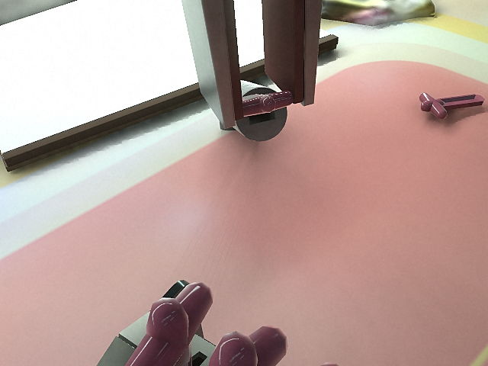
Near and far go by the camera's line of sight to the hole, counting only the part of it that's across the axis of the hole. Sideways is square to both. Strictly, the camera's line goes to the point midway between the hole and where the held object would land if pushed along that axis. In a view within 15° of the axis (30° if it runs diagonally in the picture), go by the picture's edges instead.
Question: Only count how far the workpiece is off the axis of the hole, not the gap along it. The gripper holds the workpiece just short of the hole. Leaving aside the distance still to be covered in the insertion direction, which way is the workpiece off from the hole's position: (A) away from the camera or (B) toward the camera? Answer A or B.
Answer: B
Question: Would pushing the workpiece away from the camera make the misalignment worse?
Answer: No
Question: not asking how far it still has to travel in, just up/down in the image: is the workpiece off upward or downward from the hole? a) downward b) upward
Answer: b
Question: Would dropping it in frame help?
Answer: Yes
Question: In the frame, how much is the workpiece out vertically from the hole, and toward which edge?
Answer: 2.9 mm, toward the top edge
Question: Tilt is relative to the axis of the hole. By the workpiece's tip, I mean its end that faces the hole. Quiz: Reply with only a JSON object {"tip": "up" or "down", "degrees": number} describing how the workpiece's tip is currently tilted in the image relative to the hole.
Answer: {"tip": "down", "degrees": 2}
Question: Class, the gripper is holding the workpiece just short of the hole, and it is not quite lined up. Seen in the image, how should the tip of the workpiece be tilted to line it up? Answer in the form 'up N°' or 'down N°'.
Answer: up 2°
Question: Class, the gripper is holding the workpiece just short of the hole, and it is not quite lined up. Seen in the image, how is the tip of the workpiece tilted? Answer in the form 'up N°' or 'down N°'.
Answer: down 2°
